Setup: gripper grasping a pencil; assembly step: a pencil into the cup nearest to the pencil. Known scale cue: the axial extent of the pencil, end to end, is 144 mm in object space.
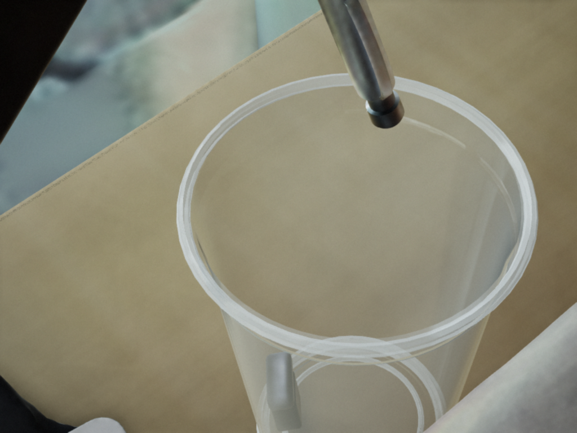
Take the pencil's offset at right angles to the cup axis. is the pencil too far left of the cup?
no

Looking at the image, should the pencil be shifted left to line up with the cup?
Yes

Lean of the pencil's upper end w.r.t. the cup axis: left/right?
left

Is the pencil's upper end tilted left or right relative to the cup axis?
left

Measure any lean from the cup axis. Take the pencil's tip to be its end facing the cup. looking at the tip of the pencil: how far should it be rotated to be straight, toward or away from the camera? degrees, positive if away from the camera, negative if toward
-4°
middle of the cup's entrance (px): (356, 198)
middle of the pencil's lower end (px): (388, 116)
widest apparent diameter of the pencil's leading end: 35 px
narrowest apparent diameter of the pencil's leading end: 26 px
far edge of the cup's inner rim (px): (361, 79)
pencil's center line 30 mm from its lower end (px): (354, 32)
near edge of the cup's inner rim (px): (350, 339)
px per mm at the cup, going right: 3.9
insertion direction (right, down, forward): [0.03, 0.62, 0.78]
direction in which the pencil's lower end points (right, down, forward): [0.31, 0.55, 0.77]
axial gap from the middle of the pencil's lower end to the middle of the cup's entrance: 30.2 mm
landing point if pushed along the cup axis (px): (384, 196)
